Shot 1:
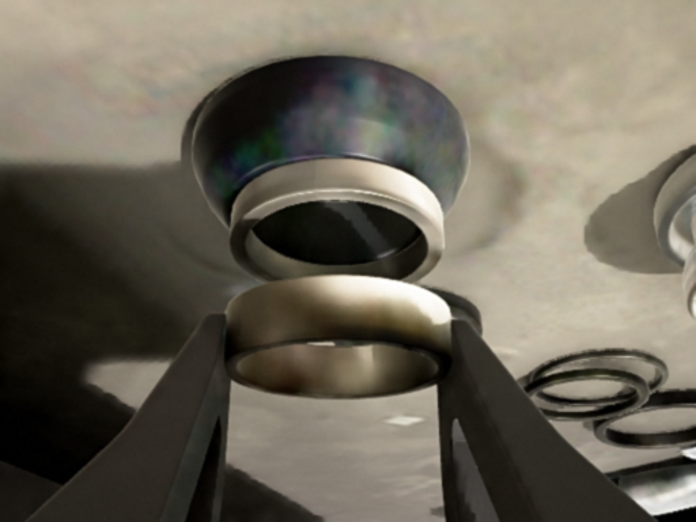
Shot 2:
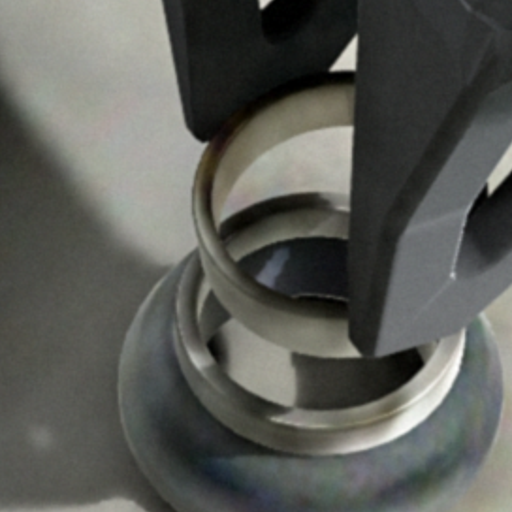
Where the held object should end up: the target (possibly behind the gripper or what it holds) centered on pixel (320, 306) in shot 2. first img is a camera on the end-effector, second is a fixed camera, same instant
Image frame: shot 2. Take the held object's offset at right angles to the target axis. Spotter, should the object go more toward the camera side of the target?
Yes

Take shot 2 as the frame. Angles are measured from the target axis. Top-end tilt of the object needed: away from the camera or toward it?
The top end needs tilting 5° away from the camera.

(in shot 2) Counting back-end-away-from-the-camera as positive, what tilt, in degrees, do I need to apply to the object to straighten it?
5 degrees

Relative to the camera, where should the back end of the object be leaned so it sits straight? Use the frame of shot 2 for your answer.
Away from the camera

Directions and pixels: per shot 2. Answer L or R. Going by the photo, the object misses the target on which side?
R

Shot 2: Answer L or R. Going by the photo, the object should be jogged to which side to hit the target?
L

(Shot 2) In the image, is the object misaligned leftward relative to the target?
No

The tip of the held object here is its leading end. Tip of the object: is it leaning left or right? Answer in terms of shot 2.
Right.

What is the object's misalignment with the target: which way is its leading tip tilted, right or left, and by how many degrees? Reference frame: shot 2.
Right, 5 degrees

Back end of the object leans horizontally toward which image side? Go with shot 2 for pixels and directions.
Left
